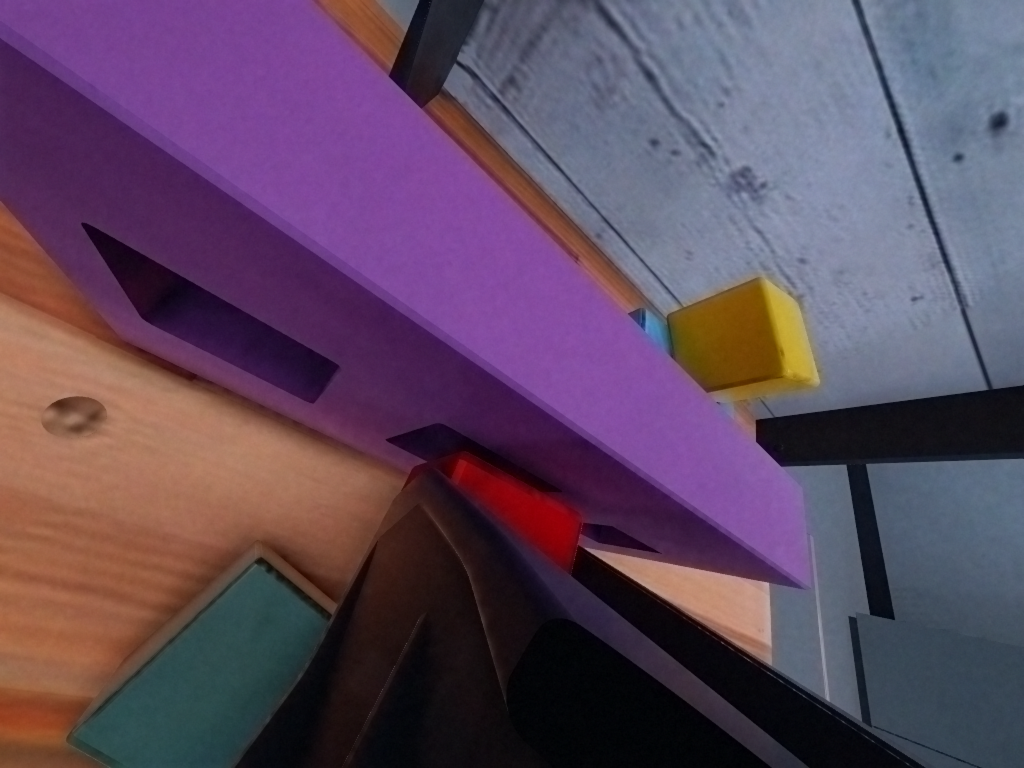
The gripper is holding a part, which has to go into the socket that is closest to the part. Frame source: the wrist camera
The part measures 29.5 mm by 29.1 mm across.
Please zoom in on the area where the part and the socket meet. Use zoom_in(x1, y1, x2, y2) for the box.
zoom_in(250, 220, 620, 590)
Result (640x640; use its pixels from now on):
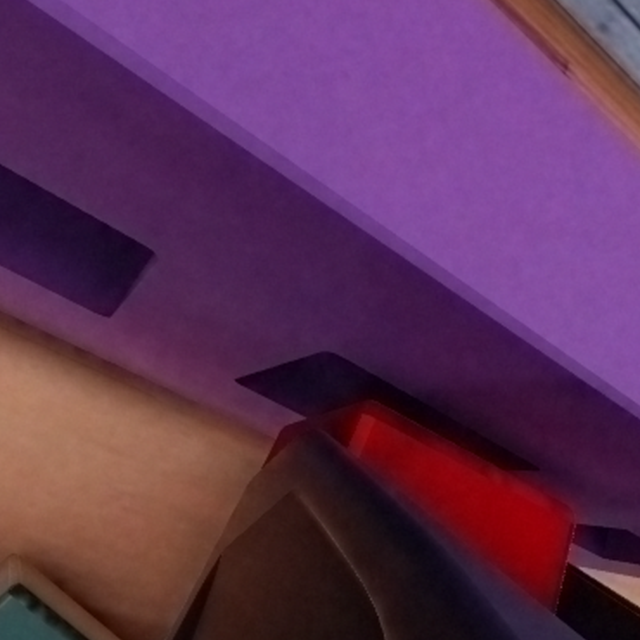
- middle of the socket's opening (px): (376, 422)
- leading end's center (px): (419, 461)
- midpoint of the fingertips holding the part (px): (396, 508)
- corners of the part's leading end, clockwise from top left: (282, 421), (370, 392), (584, 509), (451, 505)
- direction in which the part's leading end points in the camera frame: [0.32, -0.81, 0.49]
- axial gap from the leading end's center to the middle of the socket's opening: 3.1 mm
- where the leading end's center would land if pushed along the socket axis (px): (427, 437)
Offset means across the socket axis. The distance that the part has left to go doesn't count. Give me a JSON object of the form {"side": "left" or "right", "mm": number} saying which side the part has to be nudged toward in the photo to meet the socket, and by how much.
{"side": "left", "mm": 6.8}
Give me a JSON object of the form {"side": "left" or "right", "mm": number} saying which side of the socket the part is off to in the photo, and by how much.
{"side": "right", "mm": 6.8}
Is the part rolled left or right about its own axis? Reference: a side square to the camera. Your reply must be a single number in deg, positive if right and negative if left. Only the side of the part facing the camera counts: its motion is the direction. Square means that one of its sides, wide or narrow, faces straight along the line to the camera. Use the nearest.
+25.6
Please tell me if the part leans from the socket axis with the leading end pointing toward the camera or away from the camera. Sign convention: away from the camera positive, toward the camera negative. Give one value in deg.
+1.5
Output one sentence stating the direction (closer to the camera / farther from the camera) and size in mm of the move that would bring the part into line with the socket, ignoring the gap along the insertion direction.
Move it 1.8 mm farther from the camera.
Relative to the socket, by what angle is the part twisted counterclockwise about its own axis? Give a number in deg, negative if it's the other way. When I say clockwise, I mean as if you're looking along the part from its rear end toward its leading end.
+5.6
